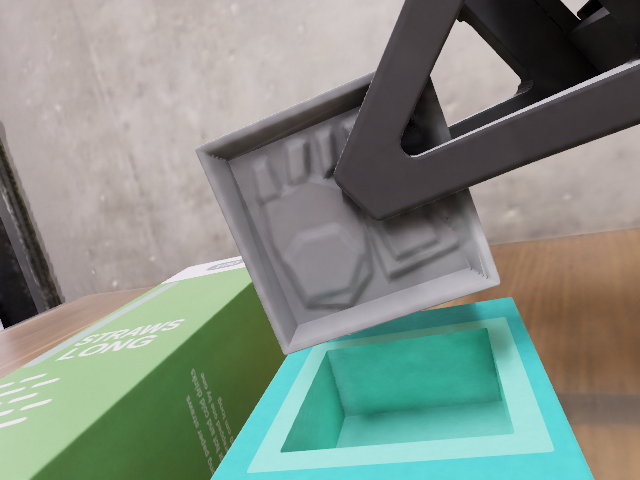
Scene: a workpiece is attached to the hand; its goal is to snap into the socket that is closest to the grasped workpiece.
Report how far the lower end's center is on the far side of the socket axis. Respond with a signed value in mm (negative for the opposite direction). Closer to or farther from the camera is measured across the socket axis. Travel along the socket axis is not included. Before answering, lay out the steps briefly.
Lower end at (385, 287), socket at (397, 381)
Gap along the axis ≈ 25.1 mm
Pushed straight in, it lands at (404, 365)
Its miss has a component of 14.1 px to the far side
Scale that way ≈ 1.69 px/mm
Offset = 14.1 / 1.69 = 8.3 mm
So: 8.3
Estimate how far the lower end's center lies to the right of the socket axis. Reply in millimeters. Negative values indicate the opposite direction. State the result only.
3.1
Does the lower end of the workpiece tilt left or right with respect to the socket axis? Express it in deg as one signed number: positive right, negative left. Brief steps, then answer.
Lower end at (385, 287)
50 mm back along its center line: (321, 121)
If it were straight, that would be at (342, 114)
The difference has a component of 23.0 px left
At about 3.71 px/mm, that's 23.0 / 3.71 = 6.2 mm
Its rear end leans asin(6.2 / 50) = 7° that way, so its lower end points right
So: 7
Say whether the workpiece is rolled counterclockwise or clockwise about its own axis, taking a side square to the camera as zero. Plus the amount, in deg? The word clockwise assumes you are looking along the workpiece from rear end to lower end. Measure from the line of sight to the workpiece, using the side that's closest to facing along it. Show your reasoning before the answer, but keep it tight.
Across its lower end, its midline runs from (300, 316) to (476, 255)
Square to the camera, that would run from (299, 319) to (474, 254)
So it's rolled about 5° clockwise
So: clockwise, 5°
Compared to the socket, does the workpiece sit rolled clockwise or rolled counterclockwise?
counterclockwise
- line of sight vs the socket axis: 61°
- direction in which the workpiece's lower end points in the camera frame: [0.37, 0.92, 0.16]
